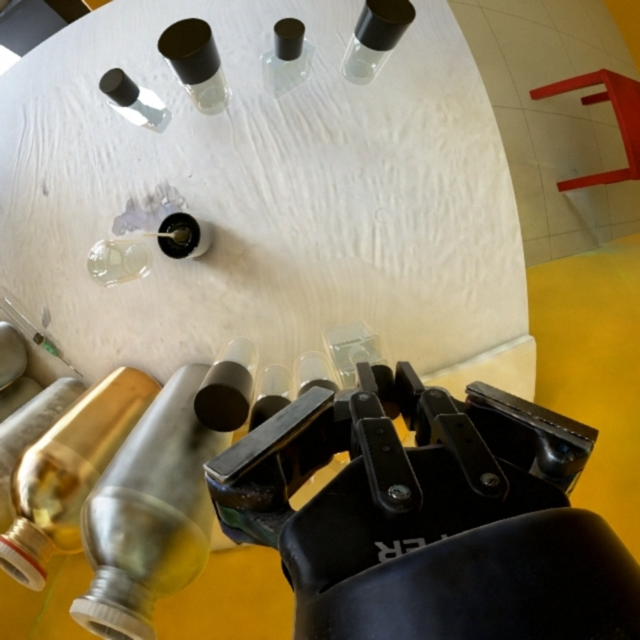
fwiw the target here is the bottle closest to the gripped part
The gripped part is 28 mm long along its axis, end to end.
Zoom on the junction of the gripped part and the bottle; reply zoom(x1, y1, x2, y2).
zoom(320, 330, 430, 440)
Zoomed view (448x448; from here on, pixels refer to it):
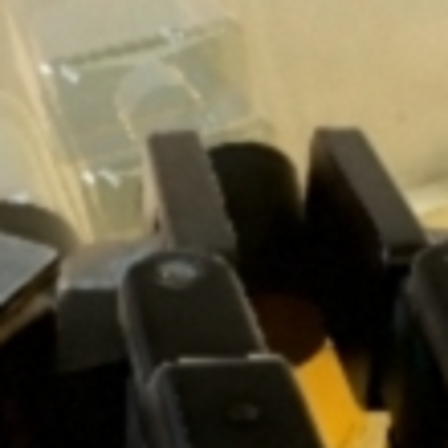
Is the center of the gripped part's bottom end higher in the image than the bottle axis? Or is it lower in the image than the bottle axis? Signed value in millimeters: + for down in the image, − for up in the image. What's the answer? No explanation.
2
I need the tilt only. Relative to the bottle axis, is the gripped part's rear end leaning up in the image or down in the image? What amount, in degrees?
Down, 22 deg
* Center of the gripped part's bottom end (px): [233, 189]
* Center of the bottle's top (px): [168, 121]
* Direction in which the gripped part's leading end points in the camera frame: [0.00, -0.58, 0.81]
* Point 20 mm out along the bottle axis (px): [200, 170]
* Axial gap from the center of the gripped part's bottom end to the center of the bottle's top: 23 mm
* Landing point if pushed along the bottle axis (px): [192, 131]
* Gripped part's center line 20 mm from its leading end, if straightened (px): [276, 250]
